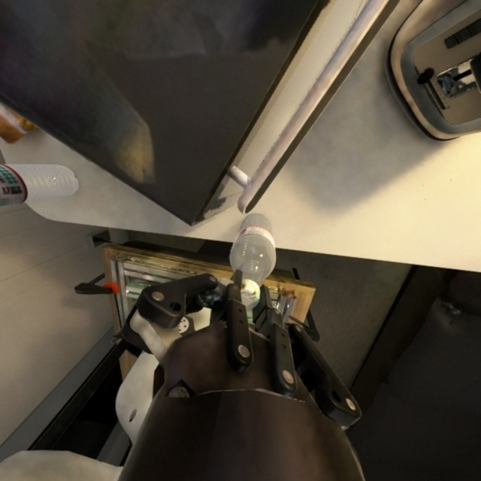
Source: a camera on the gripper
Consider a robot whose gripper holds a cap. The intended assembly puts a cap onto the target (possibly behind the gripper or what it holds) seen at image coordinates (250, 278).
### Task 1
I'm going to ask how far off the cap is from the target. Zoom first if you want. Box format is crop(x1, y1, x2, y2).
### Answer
crop(200, 230, 300, 330)
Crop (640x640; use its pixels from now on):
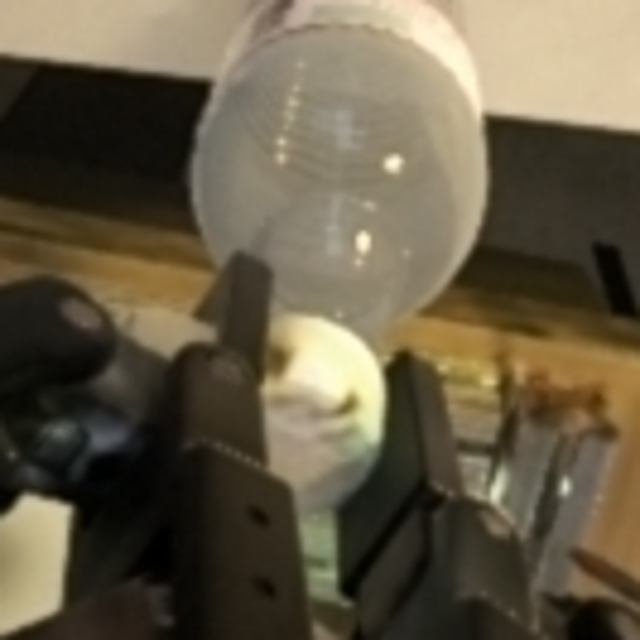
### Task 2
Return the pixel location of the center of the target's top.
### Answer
[323, 308]
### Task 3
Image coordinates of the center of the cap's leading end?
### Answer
[295, 389]
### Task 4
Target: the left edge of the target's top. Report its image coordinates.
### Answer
[255, 298]
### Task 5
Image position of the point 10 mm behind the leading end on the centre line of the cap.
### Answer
[288, 431]
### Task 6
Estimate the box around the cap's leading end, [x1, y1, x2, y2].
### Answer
[209, 314, 383, 459]
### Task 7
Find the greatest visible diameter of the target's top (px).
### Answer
138 px
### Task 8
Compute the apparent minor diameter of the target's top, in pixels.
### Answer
115 px
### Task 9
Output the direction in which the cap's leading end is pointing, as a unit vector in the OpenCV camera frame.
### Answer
[0.13, -0.36, 0.92]
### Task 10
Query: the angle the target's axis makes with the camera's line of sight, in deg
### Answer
34.2°
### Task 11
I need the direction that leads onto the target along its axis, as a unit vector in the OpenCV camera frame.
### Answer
[0.12, -0.38, 0.92]
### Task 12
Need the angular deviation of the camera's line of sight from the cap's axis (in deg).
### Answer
37.3°
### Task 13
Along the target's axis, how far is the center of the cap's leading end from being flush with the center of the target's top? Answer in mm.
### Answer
26 mm
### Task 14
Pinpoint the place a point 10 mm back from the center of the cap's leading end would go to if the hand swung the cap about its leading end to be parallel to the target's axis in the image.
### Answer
[289, 432]
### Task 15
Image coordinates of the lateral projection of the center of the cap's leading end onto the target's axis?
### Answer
[312, 402]
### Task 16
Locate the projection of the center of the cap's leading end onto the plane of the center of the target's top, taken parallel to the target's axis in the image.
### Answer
[308, 295]
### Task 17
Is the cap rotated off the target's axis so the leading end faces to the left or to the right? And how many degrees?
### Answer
Right, 0.7°
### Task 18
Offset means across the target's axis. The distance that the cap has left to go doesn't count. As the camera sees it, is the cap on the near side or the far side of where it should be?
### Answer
the near side
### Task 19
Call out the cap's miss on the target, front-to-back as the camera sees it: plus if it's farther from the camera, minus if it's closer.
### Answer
-2 mm
